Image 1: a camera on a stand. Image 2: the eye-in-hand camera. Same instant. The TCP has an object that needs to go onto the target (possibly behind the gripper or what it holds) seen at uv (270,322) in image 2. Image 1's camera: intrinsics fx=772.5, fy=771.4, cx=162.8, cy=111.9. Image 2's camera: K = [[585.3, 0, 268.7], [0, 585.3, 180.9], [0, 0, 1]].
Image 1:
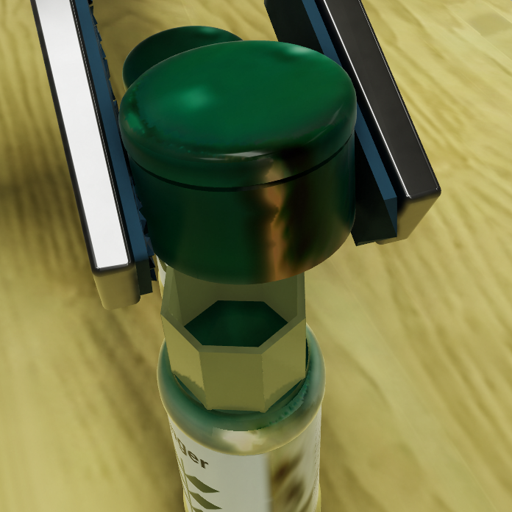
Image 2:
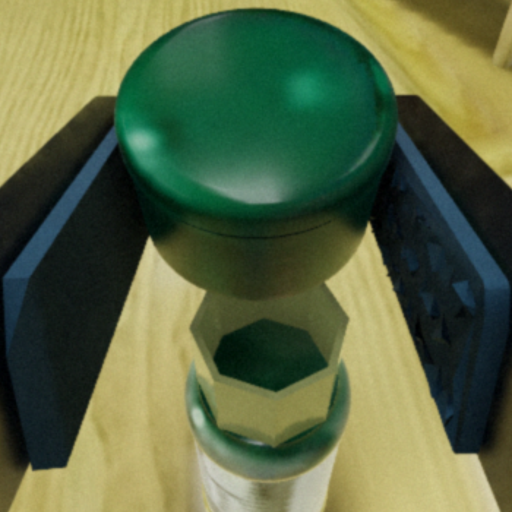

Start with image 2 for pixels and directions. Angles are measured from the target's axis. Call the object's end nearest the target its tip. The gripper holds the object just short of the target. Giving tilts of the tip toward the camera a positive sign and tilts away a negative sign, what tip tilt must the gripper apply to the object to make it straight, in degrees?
+9°

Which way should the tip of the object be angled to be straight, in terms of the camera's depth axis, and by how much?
Toward the camera, 9°

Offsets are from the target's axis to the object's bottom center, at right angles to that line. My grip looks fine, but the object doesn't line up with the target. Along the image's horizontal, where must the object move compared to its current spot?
To the right of it.

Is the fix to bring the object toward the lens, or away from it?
Toward the lens, 5 mm.
